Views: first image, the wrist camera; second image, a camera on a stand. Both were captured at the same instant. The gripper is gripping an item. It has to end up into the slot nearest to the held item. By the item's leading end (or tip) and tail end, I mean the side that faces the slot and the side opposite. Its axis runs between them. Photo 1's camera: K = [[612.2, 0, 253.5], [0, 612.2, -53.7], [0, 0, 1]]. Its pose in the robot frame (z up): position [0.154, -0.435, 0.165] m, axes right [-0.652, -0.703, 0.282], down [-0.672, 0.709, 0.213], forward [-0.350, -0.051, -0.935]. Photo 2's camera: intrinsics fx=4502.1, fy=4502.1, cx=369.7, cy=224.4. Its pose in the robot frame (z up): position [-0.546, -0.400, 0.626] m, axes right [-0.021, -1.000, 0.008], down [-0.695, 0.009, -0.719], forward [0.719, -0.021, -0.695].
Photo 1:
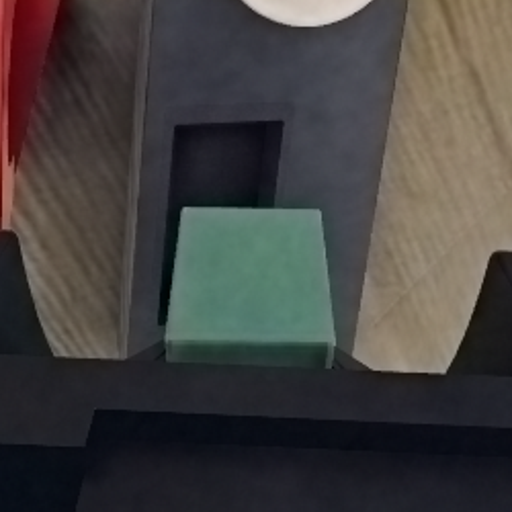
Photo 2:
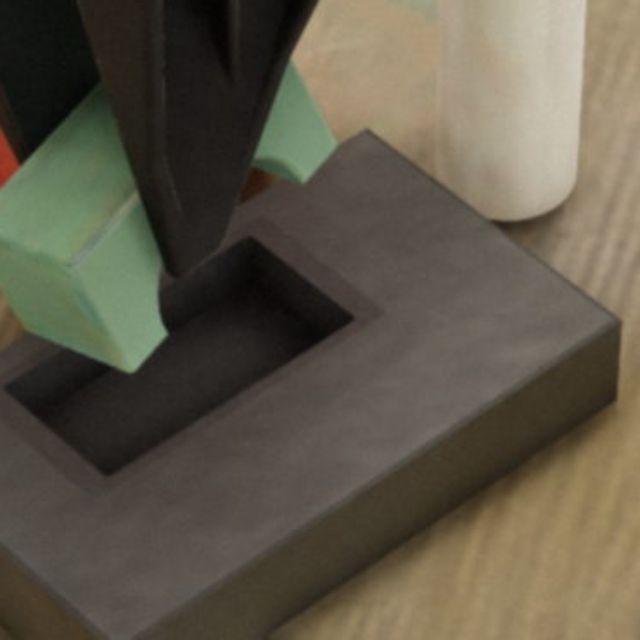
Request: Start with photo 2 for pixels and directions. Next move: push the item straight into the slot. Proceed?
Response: Not yet. Tilt the item's tail end 21° right, pivoting on its leading end. Twist it 7° clockwise, as seen from its tail end. Move the item 1.0 mm left and 1.1 mm to the near side. Then slide it straight in.
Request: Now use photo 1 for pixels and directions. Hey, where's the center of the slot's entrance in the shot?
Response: (220, 223)
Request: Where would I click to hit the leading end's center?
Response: (248, 296)
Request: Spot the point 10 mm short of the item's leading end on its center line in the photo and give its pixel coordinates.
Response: (248, 339)
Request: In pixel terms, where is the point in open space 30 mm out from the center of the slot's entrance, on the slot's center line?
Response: (249, 305)
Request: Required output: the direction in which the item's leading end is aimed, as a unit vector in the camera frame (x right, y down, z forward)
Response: [0.00, -0.45, 0.89]
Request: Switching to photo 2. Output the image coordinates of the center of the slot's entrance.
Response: (180, 352)
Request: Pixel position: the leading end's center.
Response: (182, 238)
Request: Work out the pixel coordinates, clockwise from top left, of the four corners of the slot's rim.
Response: (1, 387), (249, 234), (356, 318), (106, 477)
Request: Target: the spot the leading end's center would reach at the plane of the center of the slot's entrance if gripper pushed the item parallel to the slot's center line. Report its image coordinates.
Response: (185, 348)
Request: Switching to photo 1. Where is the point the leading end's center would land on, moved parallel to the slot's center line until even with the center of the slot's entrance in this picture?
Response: (220, 219)
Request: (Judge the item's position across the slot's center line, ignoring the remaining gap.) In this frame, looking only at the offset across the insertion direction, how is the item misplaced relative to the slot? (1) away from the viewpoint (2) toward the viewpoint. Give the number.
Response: 2
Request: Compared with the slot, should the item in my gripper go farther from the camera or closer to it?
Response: It should go farther from the camera.
